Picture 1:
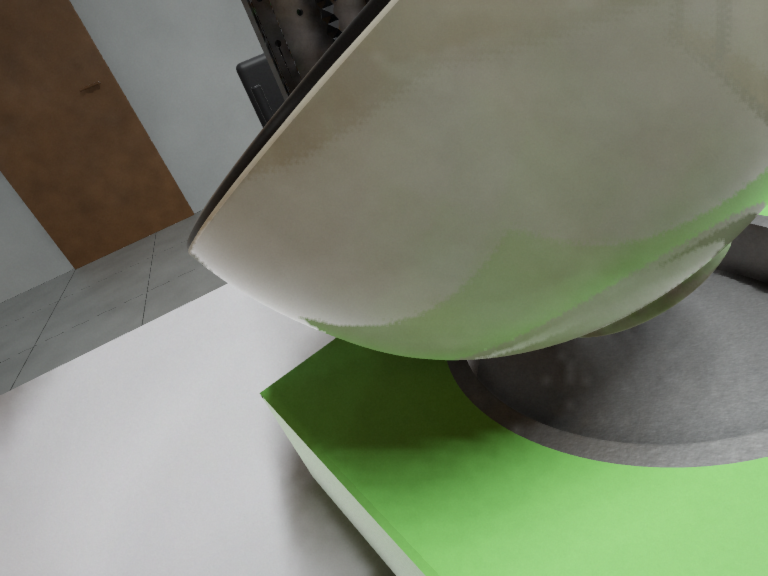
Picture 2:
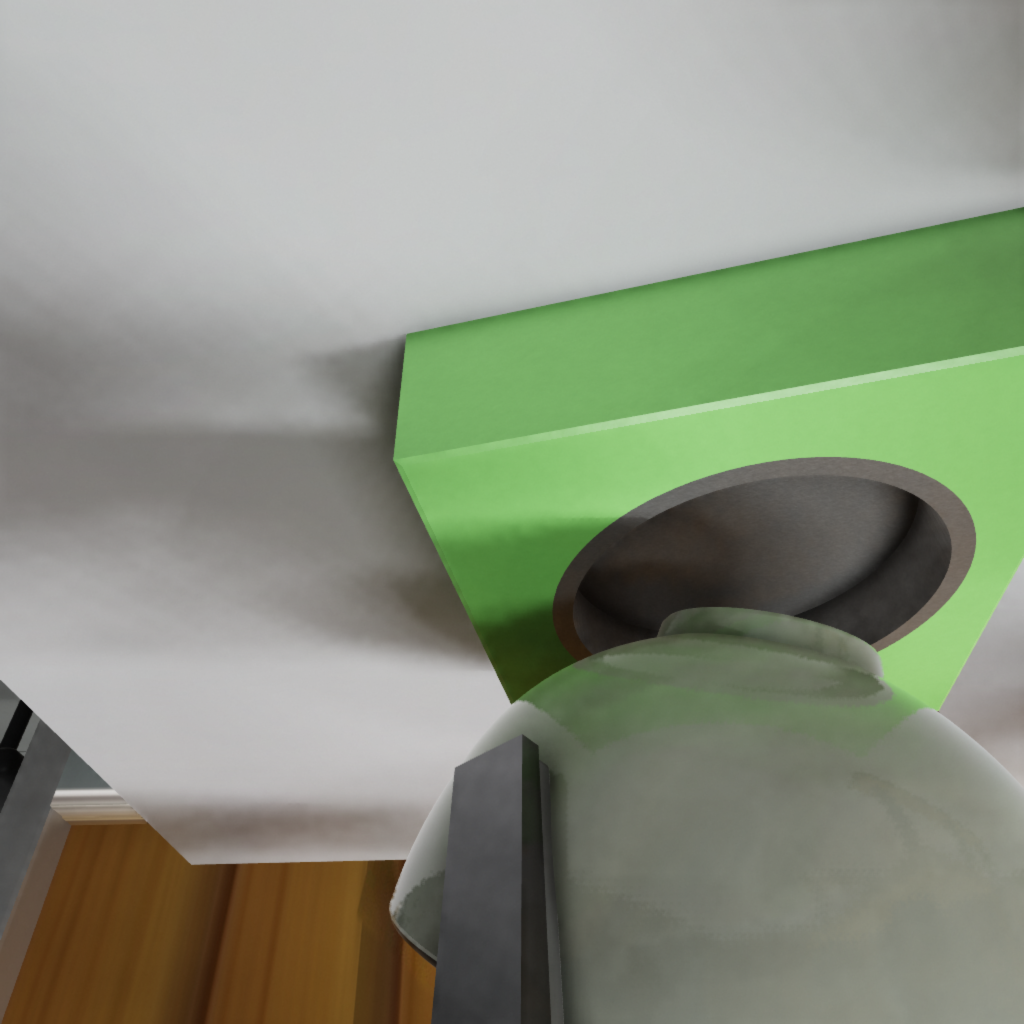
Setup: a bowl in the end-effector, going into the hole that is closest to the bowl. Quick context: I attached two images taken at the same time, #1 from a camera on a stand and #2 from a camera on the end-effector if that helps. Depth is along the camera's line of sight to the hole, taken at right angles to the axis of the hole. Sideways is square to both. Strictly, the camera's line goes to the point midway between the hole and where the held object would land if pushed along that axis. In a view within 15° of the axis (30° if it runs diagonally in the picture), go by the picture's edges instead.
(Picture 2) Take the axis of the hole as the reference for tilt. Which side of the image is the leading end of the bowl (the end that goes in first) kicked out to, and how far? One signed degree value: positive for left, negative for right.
-23°
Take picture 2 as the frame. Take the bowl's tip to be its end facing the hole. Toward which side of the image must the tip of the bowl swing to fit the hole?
Left
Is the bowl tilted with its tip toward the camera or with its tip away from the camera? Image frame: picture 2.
It's tilted 11° with its tip toward the camera.
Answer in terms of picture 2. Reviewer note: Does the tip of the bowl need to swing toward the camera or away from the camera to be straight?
The tip needs to swing 11° away from the camera.
